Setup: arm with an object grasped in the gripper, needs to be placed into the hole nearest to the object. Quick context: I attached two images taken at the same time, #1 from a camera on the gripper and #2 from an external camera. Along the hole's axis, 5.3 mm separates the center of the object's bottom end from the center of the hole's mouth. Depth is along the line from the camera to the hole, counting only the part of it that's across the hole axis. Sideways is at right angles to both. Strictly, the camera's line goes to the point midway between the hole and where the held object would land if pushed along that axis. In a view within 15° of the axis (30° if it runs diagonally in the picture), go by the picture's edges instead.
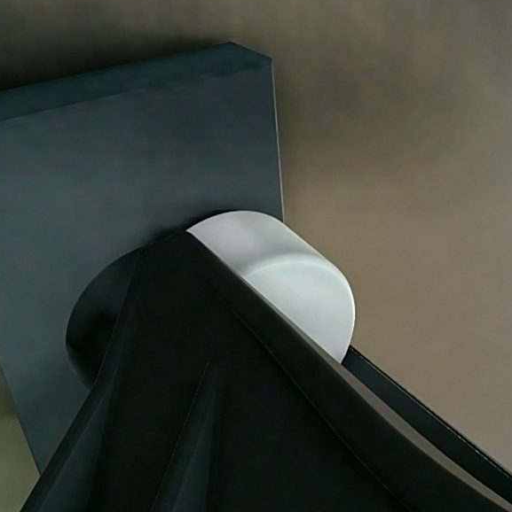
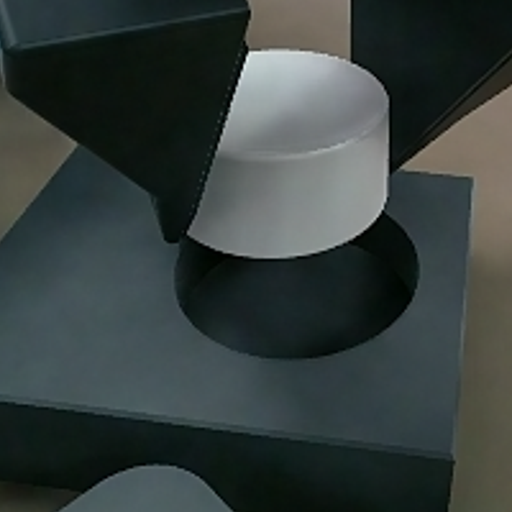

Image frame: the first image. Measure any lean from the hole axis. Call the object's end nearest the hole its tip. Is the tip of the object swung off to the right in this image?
No.
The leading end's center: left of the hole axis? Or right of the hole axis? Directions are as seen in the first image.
right
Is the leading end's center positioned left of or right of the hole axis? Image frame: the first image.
right
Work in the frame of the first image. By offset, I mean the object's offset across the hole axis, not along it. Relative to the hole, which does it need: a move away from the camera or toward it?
away
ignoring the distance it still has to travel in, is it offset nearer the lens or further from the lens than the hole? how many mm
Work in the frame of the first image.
nearer the lens, 2.2 mm
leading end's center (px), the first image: (224, 295)
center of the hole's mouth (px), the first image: (163, 324)
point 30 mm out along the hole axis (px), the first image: (217, 427)
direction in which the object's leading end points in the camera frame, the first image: [-0.44, -0.34, 0.83]
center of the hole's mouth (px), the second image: (298, 264)
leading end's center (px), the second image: (280, 190)
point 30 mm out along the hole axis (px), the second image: (294, 118)
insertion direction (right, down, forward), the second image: [-0.05, 0.84, 0.55]
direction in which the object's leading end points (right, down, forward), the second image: [-0.04, 0.86, 0.50]
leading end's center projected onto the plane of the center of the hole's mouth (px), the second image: (281, 213)
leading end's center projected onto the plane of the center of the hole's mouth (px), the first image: (215, 281)
